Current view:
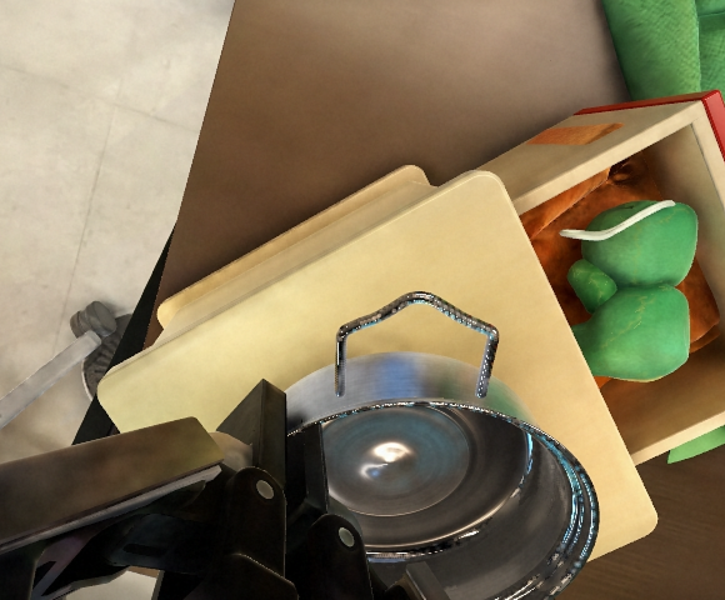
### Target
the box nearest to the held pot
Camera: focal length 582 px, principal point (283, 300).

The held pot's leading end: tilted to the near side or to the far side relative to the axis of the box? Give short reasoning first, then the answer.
If it were straight, the held pot would be seen about 31° from end-on
It's seen about 47° from end-on
Its tail end leans 47 - 31 = 16° to the far side, so its leading end points to the near side
Answer: near side

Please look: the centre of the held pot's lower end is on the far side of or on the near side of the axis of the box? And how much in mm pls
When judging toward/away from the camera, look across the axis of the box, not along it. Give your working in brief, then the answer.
Leading end at (388, 460), box at (384, 460)
Gap along the axis ≈ 20.4 mm
Pushed straight on, it lands at (379, 430)
Its miss has a component of 30.3 px to the near side
Scale that way ≈ 2.6 px/mm
Offset = 30.3 / 2.6 = 11.7 mm
Answer: 11.7 mm to the near side

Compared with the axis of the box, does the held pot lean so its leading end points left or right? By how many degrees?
6 deg right

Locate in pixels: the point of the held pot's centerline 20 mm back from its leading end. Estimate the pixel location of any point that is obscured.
(398, 514)

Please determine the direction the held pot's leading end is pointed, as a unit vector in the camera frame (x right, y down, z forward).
[0.03, -0.51, 0.86]

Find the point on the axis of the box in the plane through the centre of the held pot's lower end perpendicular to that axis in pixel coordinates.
(394, 493)
